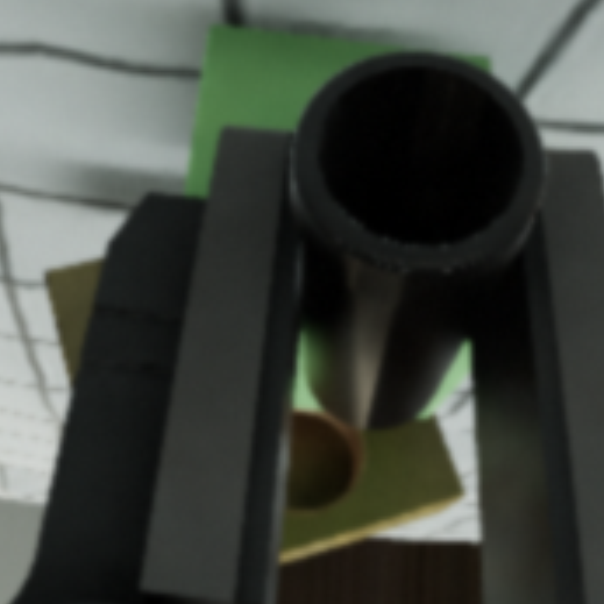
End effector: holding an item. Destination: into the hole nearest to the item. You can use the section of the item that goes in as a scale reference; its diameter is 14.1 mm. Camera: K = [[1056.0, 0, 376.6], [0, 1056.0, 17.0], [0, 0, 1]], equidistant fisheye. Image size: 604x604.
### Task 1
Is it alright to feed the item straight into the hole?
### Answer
Not yet. Swing the item's tail end 4° right and 2° down in the image, pivoting on its leading end. Shift the item 3 mm left. Then slide it straight in.
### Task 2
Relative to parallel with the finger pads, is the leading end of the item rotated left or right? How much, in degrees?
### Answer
0°
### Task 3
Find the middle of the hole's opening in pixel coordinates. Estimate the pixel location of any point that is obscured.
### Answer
[302, 452]
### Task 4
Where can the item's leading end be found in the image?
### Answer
[372, 366]
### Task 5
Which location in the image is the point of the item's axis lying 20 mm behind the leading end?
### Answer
[389, 291]
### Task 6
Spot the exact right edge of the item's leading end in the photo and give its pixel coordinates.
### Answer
[441, 366]
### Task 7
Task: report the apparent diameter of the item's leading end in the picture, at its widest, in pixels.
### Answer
139
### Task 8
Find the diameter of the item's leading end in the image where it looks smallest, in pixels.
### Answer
129
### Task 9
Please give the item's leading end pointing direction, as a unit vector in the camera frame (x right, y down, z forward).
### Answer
[-0.07, 0.60, 0.80]
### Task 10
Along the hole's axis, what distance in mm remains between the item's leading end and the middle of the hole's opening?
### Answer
Unclear from nearly end-on: roughly 46 to 62 mm. A side view would settle it.
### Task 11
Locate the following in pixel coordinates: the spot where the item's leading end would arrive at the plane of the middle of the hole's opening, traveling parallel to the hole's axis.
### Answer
[325, 457]
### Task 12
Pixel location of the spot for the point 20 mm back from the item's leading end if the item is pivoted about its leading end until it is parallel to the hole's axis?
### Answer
[405, 300]
